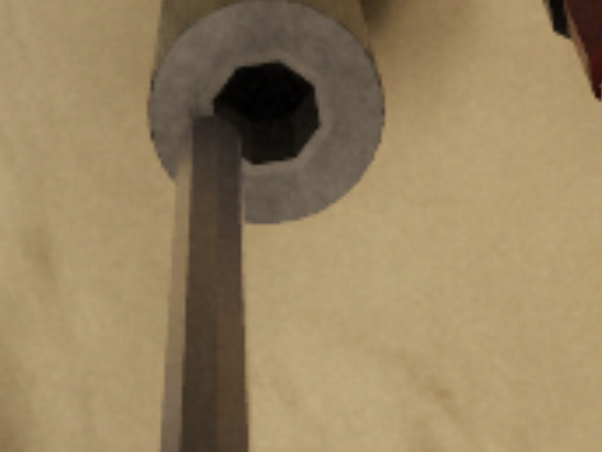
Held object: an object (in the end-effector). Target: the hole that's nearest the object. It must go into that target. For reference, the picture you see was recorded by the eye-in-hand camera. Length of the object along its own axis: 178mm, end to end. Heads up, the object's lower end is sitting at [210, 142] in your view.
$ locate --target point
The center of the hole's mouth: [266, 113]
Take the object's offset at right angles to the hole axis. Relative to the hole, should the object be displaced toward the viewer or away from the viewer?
Toward the viewer
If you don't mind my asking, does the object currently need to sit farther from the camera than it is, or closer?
closer
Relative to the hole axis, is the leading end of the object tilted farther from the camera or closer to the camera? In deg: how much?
farther, 1 degree
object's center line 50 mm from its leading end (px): [208, 298]
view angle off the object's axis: 16 degrees
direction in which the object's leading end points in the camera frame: [0.00, -0.23, 0.97]
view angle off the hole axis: 16 degrees
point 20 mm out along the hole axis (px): [269, 166]
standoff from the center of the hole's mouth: 0.24 cm
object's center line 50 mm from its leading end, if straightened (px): [206, 303]
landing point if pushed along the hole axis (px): [210, 136]
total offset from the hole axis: 0.69 cm
